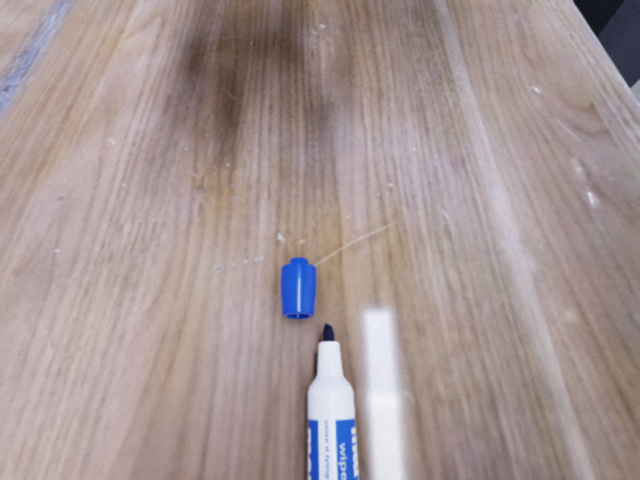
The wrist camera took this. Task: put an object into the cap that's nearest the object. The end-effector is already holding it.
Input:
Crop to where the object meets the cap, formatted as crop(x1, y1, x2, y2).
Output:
crop(270, 280, 410, 420)
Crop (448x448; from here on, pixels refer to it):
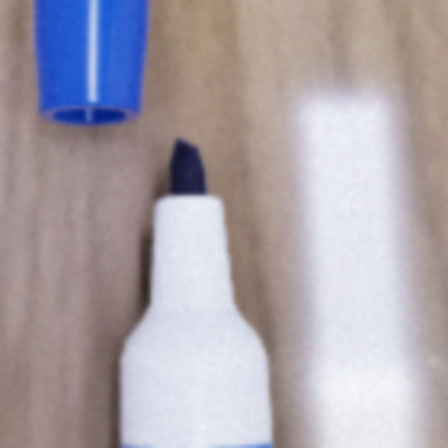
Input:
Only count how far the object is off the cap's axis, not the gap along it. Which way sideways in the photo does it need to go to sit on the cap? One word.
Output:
left
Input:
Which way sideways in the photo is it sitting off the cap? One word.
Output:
right
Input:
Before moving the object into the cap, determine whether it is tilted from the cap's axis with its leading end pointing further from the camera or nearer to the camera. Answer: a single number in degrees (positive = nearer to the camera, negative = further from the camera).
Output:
-1
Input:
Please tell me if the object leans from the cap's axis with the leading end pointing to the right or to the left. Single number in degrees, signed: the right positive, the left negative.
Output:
0
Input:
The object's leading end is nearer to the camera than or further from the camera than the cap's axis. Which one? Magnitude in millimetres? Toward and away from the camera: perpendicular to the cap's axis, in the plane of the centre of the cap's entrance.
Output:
Hard to tell from this view: probably between 13 mm nearer and 3 mm nearer. A closer look or another angle would help.
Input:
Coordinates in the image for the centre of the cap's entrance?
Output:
[89, 116]
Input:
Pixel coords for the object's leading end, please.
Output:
[182, 135]
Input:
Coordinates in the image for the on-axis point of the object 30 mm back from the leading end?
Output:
[189, 382]
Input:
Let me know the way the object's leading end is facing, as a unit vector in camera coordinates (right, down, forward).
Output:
[-0.02, -0.89, 0.45]
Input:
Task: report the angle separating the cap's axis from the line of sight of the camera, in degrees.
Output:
78 deg
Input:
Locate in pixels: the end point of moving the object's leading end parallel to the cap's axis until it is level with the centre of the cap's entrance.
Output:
[181, 101]
